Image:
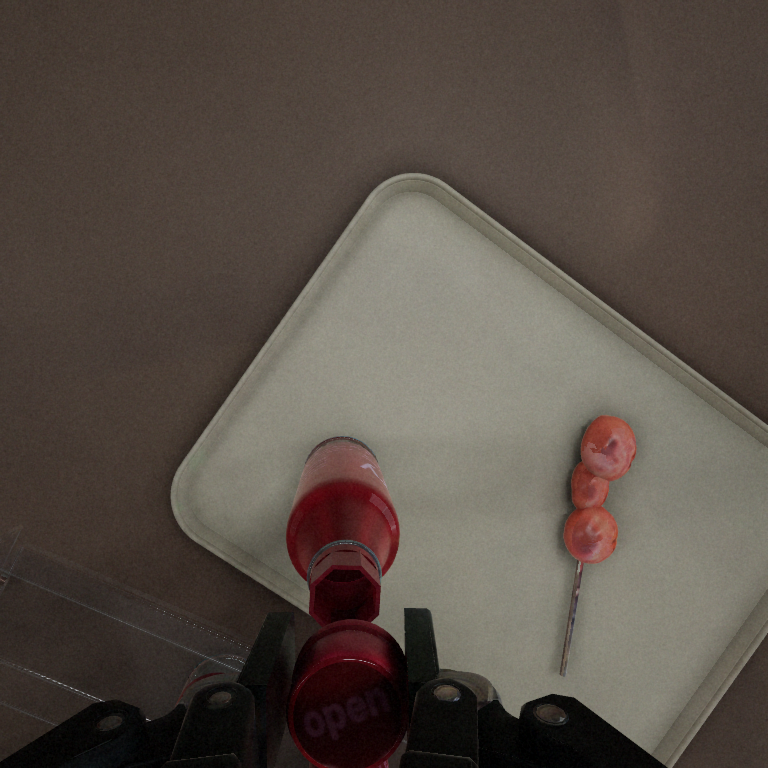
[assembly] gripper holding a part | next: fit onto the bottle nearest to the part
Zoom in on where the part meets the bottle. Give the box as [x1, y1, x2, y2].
[200, 508, 460, 768]
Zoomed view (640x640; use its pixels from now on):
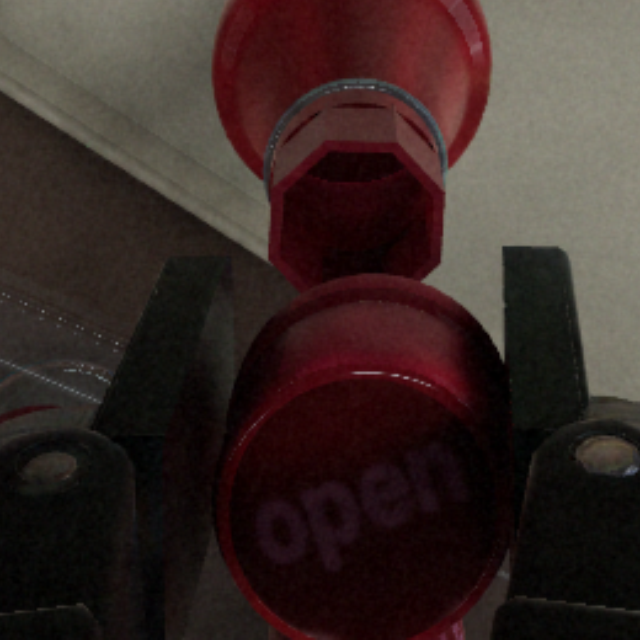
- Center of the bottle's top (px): (356, 226)
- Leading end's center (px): (372, 415)
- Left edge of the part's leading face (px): (231, 420)
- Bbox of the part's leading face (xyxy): [231, 273, 513, 557]
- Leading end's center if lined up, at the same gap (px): (360, 381)
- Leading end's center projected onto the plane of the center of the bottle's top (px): (366, 253)

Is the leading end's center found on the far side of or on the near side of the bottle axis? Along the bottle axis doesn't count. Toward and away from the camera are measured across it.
Far side

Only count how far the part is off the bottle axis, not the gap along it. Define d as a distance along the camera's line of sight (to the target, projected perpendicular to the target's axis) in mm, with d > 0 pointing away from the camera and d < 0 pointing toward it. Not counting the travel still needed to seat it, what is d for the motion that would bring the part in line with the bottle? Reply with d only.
-3.7

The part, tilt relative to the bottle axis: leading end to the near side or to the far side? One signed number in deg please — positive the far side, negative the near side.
4

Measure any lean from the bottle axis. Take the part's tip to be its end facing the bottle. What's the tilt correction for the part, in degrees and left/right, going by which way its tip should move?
4° left

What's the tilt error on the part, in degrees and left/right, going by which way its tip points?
4° right
